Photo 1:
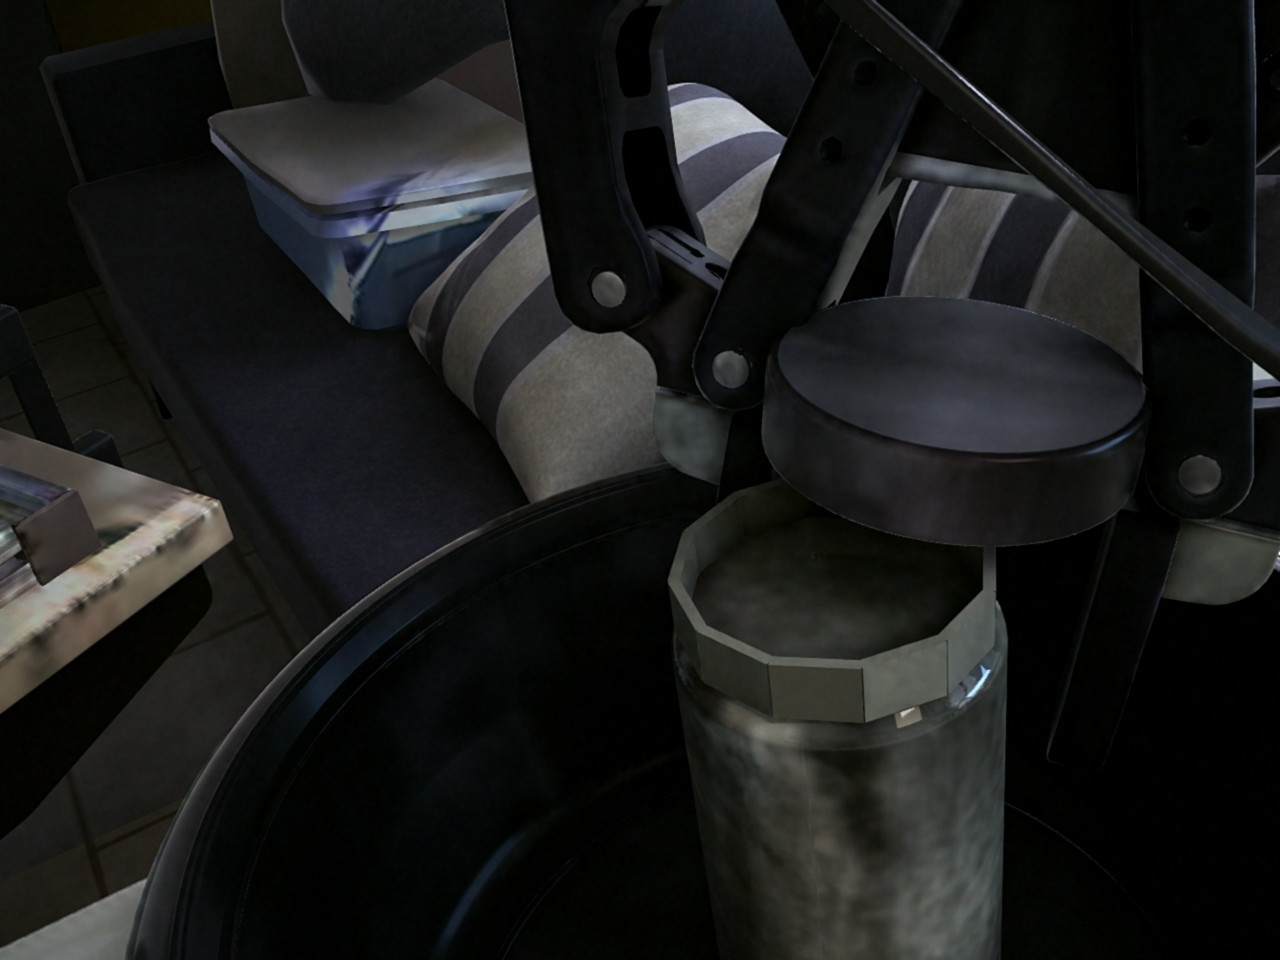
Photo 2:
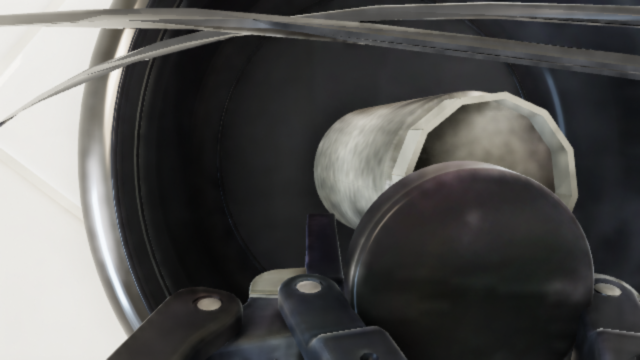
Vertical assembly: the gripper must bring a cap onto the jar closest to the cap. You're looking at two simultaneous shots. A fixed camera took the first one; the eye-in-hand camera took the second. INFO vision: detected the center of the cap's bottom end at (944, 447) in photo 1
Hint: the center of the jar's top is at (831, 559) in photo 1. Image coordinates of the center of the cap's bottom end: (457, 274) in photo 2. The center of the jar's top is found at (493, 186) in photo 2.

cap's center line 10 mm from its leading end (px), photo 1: (955, 373)
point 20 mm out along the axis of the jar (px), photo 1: (821, 414)
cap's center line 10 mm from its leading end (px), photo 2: (474, 291)
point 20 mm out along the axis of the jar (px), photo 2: (546, 194)
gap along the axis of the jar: 6 mm
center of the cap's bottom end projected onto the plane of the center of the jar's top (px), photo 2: (444, 268)
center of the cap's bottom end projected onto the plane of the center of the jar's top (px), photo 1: (944, 490)

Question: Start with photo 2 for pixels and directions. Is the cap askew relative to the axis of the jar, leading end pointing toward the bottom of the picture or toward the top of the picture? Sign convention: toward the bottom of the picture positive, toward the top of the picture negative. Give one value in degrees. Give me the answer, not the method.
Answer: -7

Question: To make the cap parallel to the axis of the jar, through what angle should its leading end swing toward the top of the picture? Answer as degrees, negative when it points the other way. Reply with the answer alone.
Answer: -7

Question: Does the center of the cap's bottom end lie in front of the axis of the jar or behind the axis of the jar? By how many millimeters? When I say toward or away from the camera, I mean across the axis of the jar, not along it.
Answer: in front, 5 mm

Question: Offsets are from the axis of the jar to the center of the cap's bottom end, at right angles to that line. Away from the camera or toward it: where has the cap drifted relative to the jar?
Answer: Toward it

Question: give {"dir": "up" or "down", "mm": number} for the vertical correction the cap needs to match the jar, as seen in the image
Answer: {"dir": "up", "mm": 19}

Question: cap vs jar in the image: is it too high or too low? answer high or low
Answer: low

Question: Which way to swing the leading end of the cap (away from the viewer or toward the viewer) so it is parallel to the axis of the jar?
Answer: toward

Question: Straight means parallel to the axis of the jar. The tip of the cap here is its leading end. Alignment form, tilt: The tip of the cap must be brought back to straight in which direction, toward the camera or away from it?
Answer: The tip must be brought back 5° toward the camera.

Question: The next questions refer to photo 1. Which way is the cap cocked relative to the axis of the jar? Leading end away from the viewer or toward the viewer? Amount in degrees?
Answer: toward, 4°

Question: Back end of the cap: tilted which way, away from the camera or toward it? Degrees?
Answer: Away from the camera, 4°

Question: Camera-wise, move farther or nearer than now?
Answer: Nearer

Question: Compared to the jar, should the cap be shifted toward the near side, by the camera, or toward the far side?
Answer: Toward the near side, 14 mm.
